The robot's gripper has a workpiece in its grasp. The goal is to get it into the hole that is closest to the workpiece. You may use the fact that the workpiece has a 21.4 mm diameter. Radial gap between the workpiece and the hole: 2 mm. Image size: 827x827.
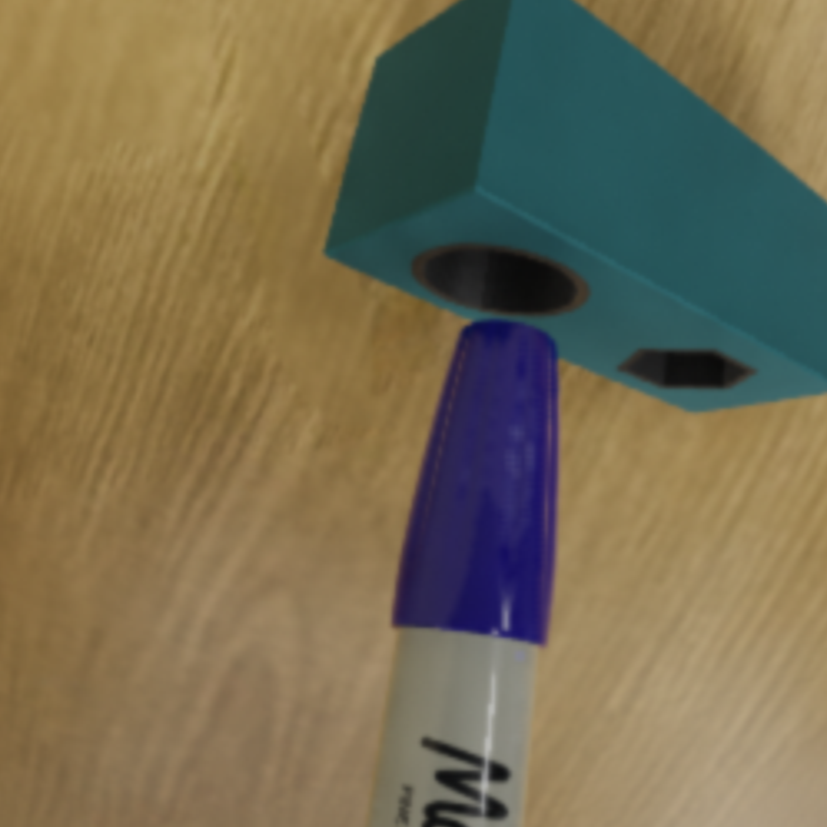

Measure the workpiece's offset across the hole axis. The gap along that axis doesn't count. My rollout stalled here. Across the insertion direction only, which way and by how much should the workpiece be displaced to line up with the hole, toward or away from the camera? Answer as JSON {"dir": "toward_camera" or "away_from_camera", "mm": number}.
{"dir": "away_from_camera", "mm": 5.8}
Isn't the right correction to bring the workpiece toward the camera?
No
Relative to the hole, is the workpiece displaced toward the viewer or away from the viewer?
Toward the viewer
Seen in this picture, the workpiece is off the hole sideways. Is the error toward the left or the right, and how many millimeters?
Toward the right, 2.6 mm
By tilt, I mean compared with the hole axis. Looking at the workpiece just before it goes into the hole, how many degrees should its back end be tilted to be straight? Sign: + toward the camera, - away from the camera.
-7°
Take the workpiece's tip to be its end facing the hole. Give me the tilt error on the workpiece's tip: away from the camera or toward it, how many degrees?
Away from the camera, 7°
